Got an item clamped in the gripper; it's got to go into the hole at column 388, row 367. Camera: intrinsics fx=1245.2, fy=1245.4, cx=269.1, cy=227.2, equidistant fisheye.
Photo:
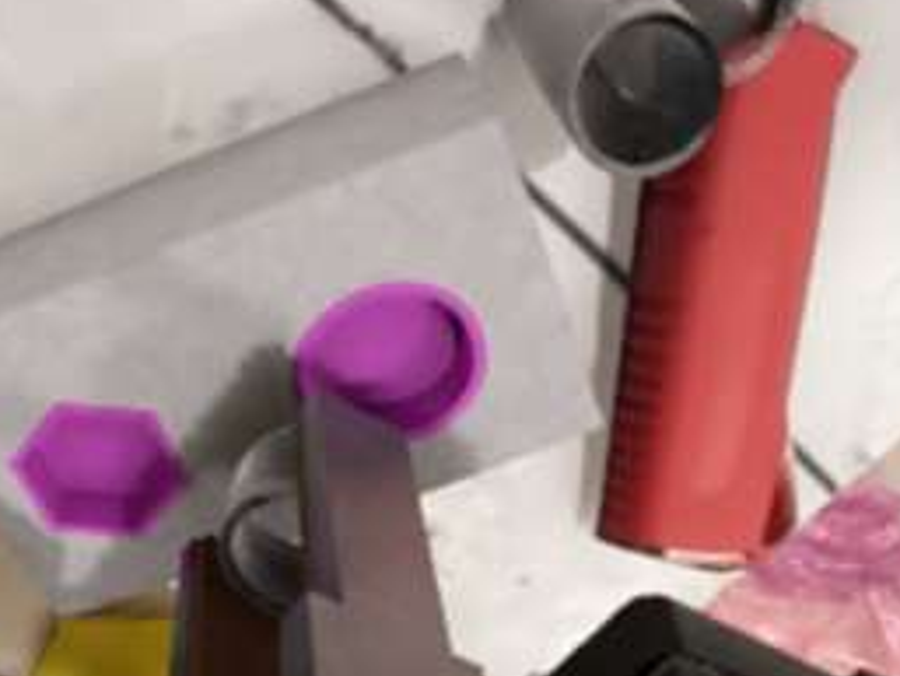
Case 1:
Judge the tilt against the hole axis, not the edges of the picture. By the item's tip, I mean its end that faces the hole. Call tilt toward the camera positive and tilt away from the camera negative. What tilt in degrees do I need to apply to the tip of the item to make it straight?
+6°

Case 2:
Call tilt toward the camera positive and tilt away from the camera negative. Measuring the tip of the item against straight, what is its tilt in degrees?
-6°

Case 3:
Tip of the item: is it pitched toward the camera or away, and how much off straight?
Away, 6°

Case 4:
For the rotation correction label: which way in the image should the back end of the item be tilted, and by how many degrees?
Right, 11°

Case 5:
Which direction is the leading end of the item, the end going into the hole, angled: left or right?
right

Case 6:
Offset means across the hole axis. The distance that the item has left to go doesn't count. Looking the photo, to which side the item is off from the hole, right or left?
Left

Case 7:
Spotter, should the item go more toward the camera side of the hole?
Yes
